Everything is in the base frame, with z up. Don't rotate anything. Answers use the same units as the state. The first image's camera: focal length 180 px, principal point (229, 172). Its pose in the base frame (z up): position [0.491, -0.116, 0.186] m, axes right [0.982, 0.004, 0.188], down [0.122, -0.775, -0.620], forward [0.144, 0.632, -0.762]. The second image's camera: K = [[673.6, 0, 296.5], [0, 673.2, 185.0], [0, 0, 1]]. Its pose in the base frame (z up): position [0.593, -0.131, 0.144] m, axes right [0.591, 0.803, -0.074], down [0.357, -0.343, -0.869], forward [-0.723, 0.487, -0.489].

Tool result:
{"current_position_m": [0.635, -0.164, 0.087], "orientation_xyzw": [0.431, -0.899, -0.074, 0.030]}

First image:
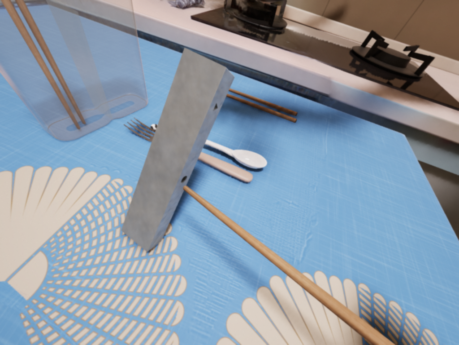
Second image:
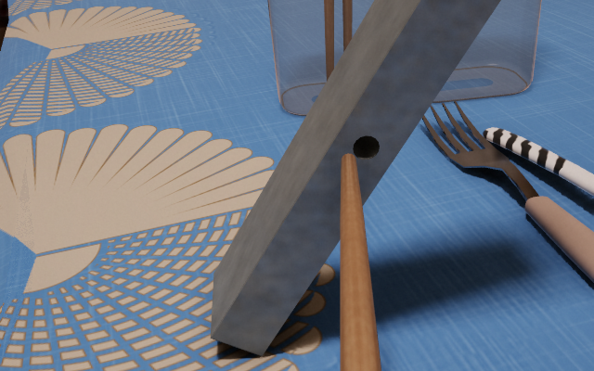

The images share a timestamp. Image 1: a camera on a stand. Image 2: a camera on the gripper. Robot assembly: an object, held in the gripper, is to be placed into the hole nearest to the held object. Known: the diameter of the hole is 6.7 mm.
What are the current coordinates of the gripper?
[0.635, -0.164, 0.087]
